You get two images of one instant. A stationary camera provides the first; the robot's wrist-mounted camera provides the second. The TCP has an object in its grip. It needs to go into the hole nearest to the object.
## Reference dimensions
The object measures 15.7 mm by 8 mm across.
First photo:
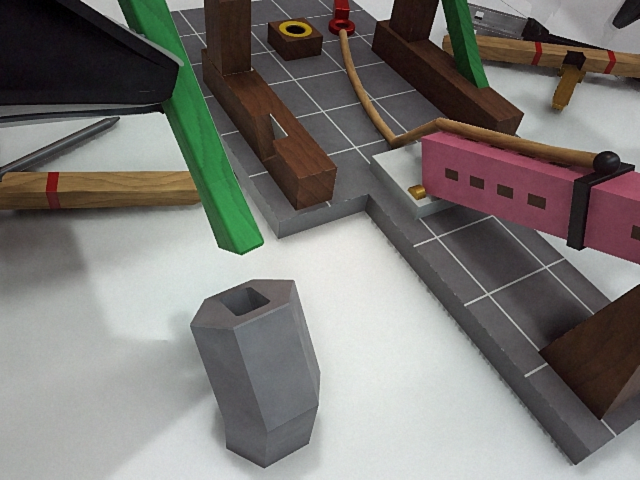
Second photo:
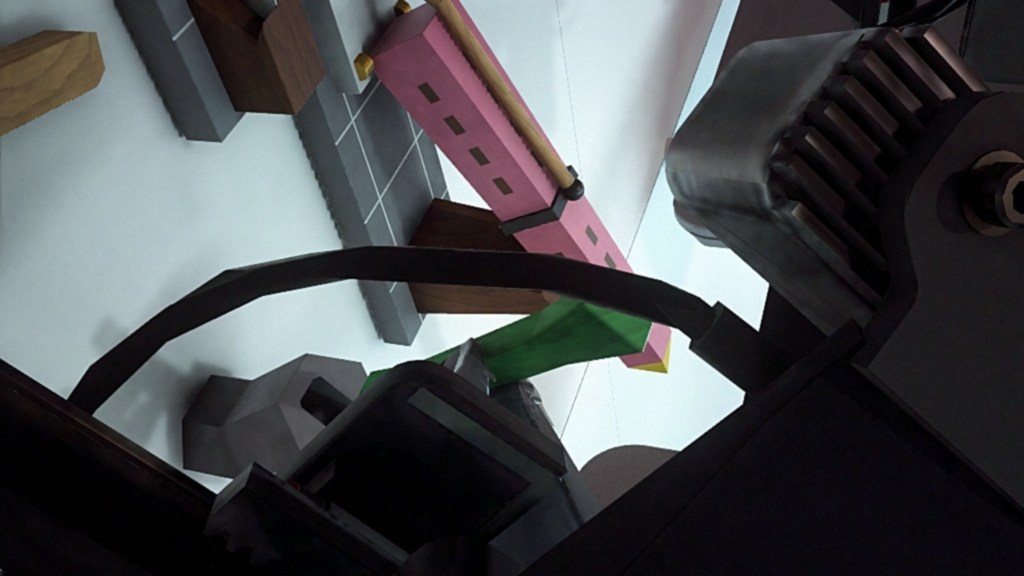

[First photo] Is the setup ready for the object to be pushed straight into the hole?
No. Tilt the object's rear end 5° to the right, pivoting on its leading end. Roll it 3° clockwise, as seen from its rear end. Move the object 3.8 mm to the left and 4.4 mm away from the viewer. Then slide it straight in.

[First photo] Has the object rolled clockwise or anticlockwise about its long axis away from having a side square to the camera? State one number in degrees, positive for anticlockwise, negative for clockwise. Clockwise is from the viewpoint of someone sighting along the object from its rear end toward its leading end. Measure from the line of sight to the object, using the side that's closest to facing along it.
17
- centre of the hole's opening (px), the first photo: [243, 300]
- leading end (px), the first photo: [242, 247]
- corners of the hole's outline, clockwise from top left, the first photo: [217, 299], [249, 286], [272, 302], [237, 317]
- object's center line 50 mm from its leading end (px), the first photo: [163, 53]
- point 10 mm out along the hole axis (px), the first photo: [233, 267]
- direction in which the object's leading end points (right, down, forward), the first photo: [0.33, 0.90, 0.28]
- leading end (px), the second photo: [388, 400]
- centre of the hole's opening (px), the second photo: [334, 409]
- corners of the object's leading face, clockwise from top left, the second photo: [370, 369], [420, 404], [407, 431], [356, 396]
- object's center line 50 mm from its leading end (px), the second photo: [506, 355]
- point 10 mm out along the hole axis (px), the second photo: [355, 401]
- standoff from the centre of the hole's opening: 15.9 mm
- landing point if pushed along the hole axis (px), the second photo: [354, 413]
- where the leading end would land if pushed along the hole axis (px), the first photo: [259, 302]

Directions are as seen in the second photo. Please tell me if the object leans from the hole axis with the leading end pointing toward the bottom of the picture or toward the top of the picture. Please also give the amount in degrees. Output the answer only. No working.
0°
